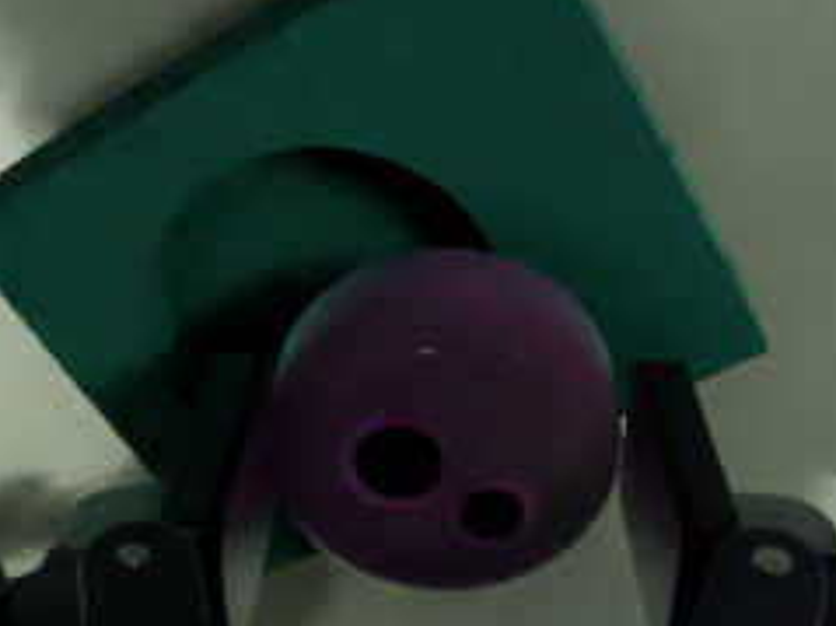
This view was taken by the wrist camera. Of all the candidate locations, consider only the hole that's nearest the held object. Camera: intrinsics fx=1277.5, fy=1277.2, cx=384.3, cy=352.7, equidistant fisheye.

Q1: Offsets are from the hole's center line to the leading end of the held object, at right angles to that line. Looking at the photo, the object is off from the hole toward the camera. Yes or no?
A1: No
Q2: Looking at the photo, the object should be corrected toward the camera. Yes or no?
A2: Yes
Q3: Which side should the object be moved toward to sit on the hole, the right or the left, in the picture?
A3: left
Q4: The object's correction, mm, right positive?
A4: -17.3 mm
